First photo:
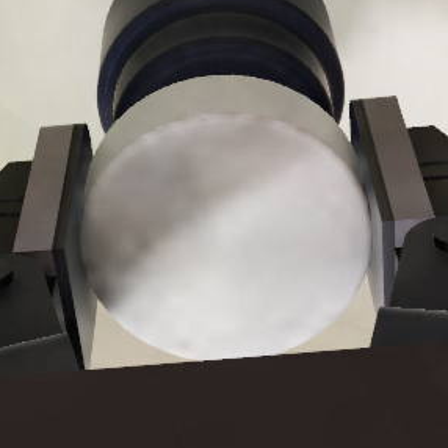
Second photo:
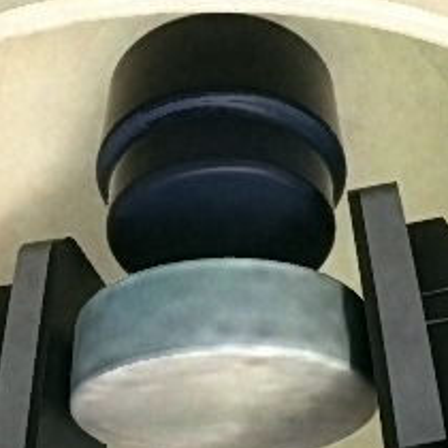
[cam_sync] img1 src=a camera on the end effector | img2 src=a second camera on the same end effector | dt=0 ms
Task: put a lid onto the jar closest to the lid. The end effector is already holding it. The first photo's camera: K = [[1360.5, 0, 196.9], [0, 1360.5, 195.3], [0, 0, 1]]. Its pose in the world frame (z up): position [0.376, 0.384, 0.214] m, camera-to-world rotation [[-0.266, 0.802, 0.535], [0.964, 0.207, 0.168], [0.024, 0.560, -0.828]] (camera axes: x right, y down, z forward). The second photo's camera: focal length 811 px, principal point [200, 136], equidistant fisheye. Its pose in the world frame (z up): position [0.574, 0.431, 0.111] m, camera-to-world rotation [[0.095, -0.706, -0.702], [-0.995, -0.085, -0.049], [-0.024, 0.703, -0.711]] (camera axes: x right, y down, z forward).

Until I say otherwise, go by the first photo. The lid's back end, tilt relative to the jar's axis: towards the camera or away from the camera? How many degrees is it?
5° towards
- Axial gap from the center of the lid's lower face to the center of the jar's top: 15 mm
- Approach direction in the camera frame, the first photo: [-0.02, -0.56, 0.83]
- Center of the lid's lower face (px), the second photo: [223, 333]
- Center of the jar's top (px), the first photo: [224, 142]
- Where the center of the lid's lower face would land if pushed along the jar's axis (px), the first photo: [220, 144]
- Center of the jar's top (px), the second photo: [220, 246]
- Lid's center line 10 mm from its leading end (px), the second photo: [225, 401]
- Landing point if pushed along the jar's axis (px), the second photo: [224, 245]
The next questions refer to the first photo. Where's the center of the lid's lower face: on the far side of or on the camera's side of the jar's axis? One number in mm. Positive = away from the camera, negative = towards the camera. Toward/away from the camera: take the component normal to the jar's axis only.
0
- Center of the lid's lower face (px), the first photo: [224, 200]
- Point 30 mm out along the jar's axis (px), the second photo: [218, 432]
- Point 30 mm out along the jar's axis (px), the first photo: [233, 259]
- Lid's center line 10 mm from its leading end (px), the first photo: [226, 236]
